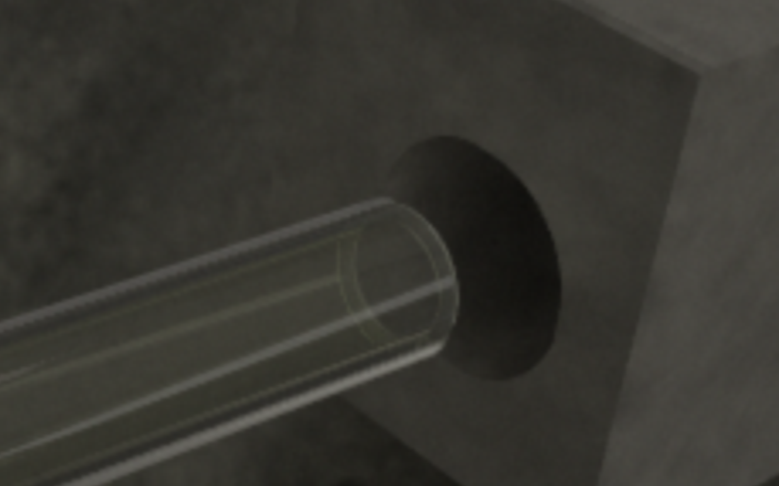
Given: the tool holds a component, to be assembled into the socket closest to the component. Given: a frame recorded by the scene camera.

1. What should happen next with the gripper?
It's lined up and straight, so guide it straight in.
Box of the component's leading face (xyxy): [345, 195, 461, 357]
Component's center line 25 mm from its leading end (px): (82, 391)
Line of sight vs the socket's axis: 48 deg
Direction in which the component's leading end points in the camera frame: [0.80, -0.26, 0.54]
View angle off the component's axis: 49 deg
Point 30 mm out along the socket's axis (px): (85, 406)
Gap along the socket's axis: 4 mm
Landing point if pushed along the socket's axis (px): (447, 259)
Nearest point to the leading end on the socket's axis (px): (421, 276)
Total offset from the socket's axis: 2 mm
